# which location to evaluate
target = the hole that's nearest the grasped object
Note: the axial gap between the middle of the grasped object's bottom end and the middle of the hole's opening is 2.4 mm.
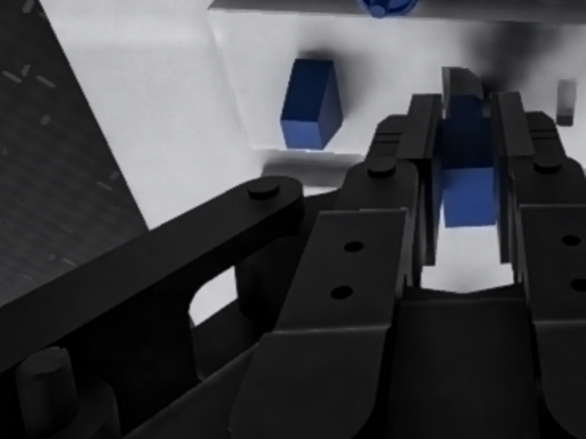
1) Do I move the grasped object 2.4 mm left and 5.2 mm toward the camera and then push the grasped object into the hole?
Not yet. Tilt the grasped object's rear end 7° left, pivoting on its leading end. Then make that move, and guide it straight in.

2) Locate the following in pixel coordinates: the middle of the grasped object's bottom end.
(467, 118)

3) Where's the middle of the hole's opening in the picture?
(461, 95)

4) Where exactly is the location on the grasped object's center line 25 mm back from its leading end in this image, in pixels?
(468, 196)

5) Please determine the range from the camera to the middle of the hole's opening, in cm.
17.7 cm

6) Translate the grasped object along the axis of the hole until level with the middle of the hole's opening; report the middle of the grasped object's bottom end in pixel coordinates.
(468, 111)

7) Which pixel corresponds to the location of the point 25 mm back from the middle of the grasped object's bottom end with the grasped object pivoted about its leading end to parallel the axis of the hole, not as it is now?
(455, 195)

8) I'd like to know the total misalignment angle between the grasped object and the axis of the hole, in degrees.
7°
